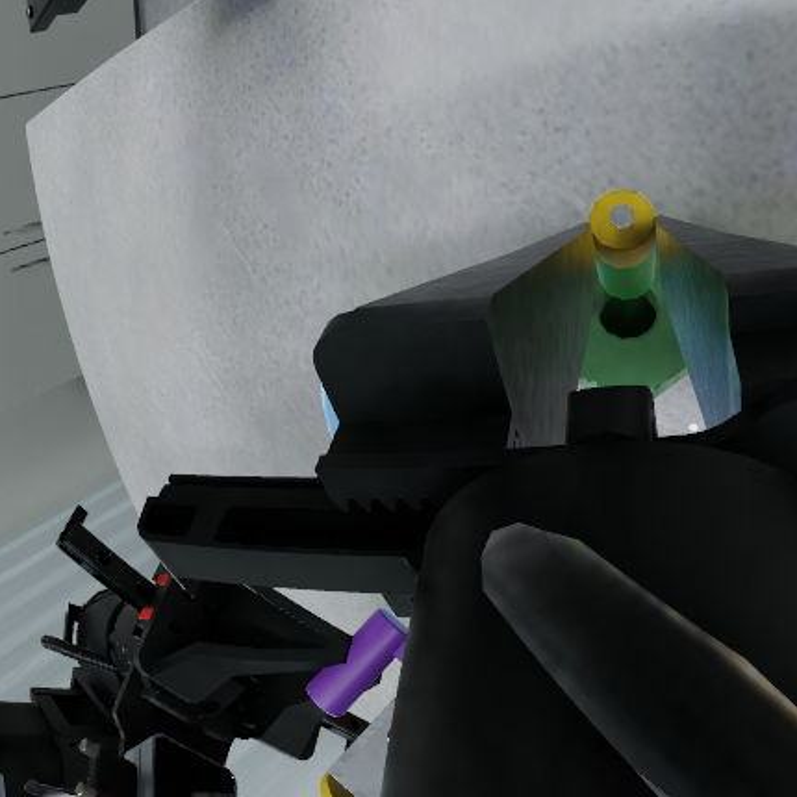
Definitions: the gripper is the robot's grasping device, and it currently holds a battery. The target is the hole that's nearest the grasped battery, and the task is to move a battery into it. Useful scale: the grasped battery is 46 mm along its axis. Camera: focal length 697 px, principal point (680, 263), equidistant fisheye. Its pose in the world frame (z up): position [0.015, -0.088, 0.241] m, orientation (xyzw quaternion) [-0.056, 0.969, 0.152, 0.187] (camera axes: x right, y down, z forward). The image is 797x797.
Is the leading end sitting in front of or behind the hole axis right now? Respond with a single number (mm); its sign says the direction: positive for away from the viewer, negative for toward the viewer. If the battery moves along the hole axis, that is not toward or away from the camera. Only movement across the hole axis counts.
+7.1

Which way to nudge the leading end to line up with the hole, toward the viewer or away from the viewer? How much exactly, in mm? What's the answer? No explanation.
7.1 mm toward

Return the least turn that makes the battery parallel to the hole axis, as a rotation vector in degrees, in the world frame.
[-1, 0, 0]

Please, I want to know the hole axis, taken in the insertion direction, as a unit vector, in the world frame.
[0.32, 0.59, -0.74]

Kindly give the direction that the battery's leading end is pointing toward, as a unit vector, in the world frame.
[0.32, 0.60, -0.73]

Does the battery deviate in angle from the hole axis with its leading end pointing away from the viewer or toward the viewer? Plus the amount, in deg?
1 deg toward

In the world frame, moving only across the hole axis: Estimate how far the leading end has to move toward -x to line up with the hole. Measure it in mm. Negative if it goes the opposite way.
+1.9

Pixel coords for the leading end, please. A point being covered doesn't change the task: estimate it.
(626, 274)

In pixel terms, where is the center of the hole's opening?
(627, 308)

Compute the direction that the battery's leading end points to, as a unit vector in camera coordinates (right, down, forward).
[-0.05, 0.32, 0.95]

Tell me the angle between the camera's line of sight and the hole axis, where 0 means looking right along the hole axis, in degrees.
14

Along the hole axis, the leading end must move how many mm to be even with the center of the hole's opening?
Unclear from nearly end-on: probably 2 to 25 mm. A look from the side would settle it.

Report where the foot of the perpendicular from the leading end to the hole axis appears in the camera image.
(626, 297)

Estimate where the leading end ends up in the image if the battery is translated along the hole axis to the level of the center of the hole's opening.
(627, 286)
